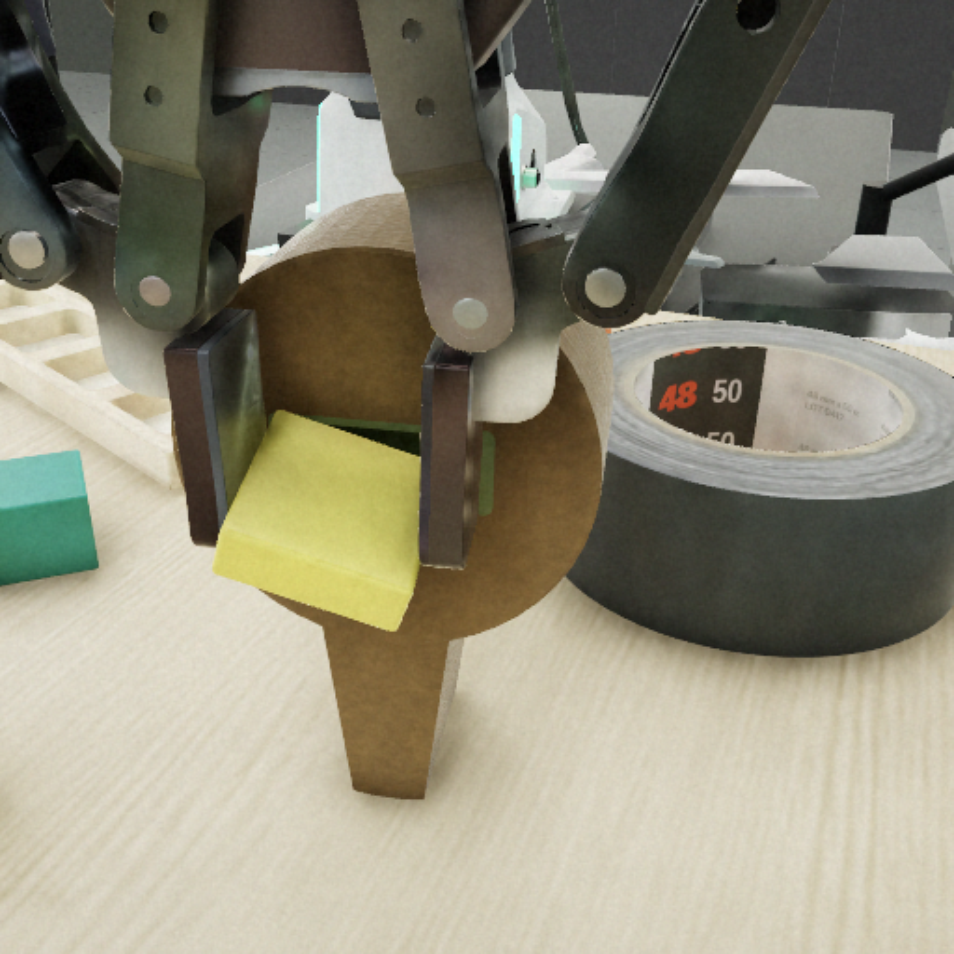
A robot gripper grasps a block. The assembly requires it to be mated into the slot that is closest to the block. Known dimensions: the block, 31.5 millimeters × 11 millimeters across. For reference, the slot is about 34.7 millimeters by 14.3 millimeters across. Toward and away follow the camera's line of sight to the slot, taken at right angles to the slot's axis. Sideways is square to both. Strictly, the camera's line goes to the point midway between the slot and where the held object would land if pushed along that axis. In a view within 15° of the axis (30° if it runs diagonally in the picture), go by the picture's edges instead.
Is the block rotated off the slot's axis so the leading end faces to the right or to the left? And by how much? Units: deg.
7° left
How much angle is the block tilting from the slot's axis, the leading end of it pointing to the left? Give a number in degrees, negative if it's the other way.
7
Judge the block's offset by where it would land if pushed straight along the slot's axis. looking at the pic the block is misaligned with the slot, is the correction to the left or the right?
to the right
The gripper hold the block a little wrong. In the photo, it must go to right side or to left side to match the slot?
Right side
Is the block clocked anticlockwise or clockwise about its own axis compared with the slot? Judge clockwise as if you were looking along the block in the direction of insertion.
clockwise
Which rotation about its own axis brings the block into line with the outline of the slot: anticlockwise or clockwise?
anticlockwise
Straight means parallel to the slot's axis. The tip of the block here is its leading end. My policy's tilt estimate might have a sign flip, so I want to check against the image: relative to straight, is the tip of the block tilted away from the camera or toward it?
The tip is tilted toward the camera.
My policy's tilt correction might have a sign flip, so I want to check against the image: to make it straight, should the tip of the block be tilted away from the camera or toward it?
The tip should be tilted away from the camera.
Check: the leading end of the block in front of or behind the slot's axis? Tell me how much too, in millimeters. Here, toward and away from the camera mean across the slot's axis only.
1.8 mm in front
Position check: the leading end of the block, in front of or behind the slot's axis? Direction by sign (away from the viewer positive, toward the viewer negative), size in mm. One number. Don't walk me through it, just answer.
-1.8
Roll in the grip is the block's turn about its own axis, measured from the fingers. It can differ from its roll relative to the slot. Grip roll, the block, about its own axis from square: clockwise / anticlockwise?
clockwise
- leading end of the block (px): [355, 456]
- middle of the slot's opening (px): [380, 464]
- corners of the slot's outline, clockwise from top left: [287, 421], [474, 437], [472, 507], [292, 489]
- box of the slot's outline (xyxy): [287, 421, 474, 507]
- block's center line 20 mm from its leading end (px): [328, 532]
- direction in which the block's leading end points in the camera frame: [0.15, -0.65, 0.75]
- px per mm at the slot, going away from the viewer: 4.7
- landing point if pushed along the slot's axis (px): [362, 444]
